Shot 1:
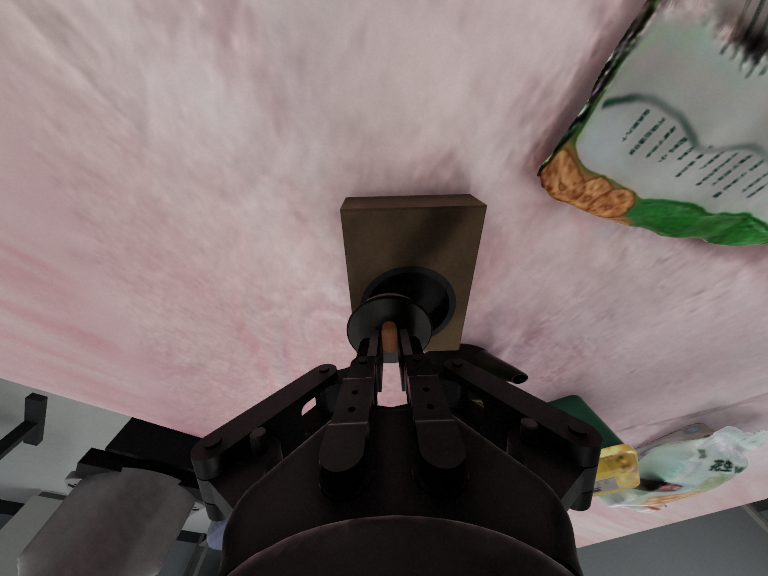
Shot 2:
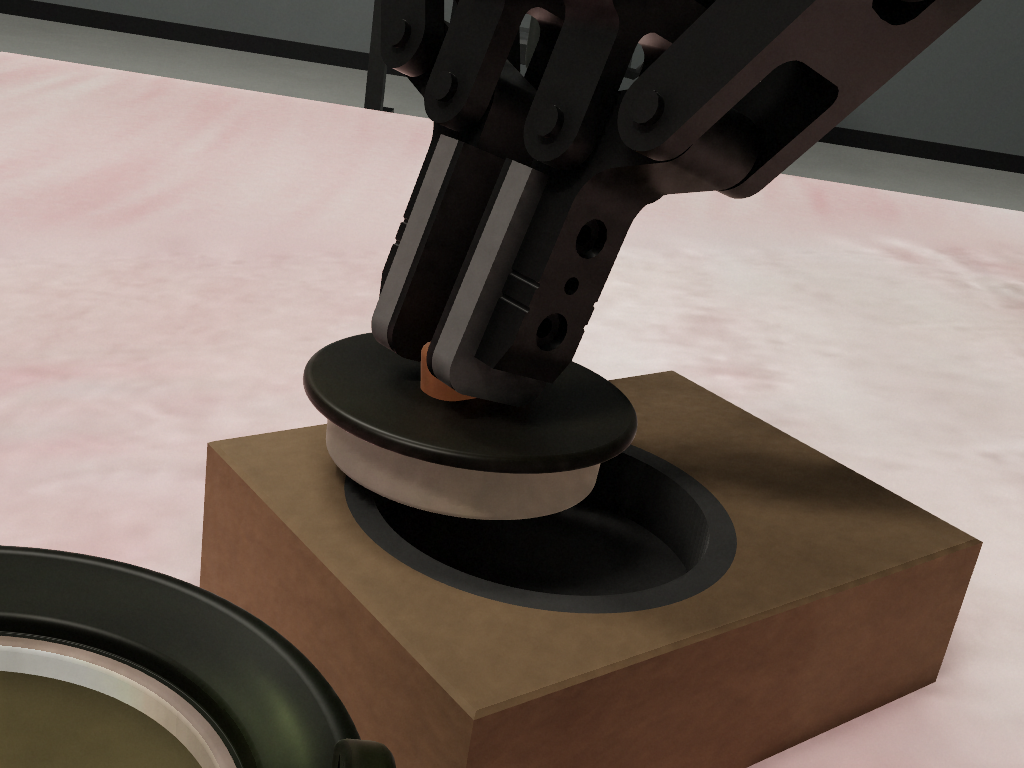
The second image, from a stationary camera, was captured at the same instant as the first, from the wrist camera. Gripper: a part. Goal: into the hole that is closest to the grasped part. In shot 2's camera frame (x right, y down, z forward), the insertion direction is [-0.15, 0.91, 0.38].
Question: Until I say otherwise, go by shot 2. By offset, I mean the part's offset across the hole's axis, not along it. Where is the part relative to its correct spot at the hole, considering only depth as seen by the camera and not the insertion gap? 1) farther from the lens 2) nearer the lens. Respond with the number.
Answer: 1
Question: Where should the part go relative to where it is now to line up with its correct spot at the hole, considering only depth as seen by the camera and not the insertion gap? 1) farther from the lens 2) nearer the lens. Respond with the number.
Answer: 2
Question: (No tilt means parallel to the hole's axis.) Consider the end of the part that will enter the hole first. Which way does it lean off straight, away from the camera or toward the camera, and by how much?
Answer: Toward the camera, 2°
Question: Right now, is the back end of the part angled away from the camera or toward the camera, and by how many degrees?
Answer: Away from the camera, 2 degrees
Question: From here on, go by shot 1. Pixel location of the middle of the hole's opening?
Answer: (408, 308)
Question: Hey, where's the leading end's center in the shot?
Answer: (389, 321)
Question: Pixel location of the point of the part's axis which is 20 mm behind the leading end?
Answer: (389, 339)
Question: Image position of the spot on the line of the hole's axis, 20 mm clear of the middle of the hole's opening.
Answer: (411, 326)
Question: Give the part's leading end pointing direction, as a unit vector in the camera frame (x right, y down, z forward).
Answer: [-0.01, -0.50, 0.86]
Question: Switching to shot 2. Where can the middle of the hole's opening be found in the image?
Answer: (541, 501)
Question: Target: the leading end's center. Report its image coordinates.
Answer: (461, 456)
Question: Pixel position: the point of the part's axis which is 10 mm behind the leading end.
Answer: (470, 405)
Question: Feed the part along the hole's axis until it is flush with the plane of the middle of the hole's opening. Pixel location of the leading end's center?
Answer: (459, 473)
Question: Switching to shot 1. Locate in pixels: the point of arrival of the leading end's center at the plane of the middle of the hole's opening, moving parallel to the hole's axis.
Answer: (388, 318)
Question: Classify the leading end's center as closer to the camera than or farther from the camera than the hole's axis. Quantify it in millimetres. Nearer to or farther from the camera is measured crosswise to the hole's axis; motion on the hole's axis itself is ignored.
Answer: Farther, 6.7 mm
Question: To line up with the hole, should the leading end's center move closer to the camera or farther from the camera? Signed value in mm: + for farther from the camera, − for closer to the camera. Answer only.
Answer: -6.7
